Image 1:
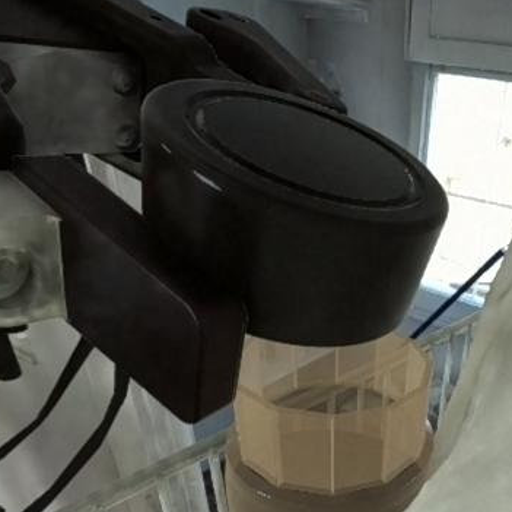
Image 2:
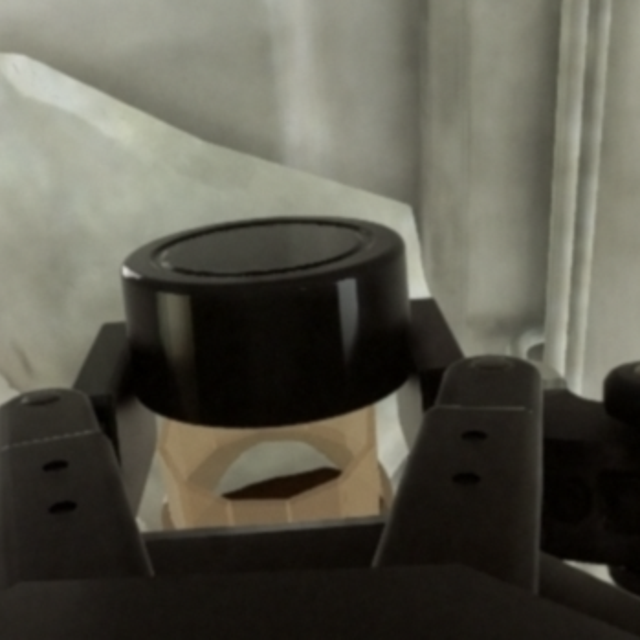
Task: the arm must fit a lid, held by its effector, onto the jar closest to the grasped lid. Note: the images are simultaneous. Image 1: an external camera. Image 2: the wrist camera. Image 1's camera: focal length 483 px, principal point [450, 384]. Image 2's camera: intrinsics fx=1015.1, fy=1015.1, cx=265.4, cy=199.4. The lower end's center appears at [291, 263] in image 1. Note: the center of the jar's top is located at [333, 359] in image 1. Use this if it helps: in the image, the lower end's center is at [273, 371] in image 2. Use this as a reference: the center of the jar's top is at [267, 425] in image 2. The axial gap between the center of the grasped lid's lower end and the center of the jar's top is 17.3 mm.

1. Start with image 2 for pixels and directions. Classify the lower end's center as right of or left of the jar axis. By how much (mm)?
right, 1.9 mm

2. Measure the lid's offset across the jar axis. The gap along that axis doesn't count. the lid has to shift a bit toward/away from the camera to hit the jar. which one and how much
away, 7.6 mm

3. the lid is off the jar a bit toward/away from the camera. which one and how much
toward, 7.6 mm

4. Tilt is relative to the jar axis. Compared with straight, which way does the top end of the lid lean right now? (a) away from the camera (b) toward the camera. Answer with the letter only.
a

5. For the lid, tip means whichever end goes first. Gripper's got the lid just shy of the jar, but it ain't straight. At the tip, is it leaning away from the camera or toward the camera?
Toward

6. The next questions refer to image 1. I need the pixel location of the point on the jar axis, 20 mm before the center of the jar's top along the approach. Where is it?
[333, 256]

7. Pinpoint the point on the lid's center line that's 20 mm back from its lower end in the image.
[315, 149]

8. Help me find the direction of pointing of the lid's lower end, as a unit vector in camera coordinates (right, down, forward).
[-0.38, 0.70, 0.61]

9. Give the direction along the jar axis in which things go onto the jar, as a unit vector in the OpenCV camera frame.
[-0.13, 0.84, 0.53]

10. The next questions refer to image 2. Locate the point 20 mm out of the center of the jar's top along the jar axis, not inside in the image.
[257, 330]

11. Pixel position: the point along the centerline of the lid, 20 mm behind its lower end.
[261, 248]

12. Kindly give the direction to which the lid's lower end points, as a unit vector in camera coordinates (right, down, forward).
[0.09, 0.98, 0.19]

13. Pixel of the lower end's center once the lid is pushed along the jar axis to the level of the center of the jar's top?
[282, 454]

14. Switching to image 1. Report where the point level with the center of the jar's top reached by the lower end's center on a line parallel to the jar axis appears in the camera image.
[295, 350]

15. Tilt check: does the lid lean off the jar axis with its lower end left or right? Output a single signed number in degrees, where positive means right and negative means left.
-13

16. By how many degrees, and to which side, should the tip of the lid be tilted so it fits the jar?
13° to the right

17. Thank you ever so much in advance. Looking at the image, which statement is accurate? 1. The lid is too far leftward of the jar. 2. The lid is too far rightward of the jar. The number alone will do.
1

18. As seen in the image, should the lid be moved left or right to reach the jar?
Right
